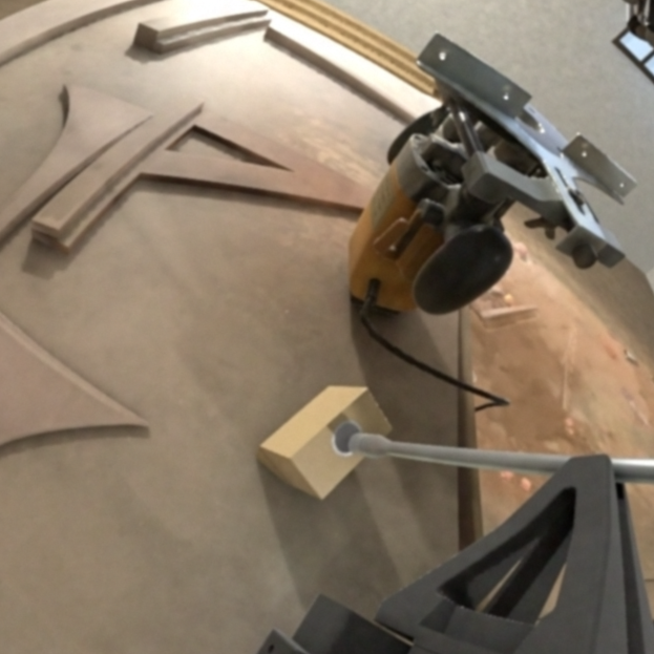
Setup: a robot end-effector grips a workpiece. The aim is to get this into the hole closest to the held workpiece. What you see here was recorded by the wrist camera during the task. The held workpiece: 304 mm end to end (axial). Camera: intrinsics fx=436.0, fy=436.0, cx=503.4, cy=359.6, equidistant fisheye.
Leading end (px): (357, 443)
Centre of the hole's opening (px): (347, 438)
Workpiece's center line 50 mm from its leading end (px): (392, 446)
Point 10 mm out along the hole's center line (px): (355, 439)
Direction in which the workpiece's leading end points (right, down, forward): [-0.68, 0.13, 0.72]
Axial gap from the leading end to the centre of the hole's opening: 2.3 mm
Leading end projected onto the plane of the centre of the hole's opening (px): (355, 443)
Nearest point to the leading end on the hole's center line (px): (349, 438)

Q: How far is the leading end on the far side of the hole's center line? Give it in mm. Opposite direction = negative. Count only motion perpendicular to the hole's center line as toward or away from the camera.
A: 7.2

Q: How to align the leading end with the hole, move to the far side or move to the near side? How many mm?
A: Near side, 7.2 mm

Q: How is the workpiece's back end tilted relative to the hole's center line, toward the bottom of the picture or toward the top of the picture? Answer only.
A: Up

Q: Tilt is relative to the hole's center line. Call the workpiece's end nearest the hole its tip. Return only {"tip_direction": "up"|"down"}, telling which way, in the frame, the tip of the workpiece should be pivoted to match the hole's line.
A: {"tip_direction": "up"}

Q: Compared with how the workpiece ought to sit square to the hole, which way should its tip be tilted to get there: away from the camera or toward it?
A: Toward it

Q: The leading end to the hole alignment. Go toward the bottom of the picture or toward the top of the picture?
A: Up
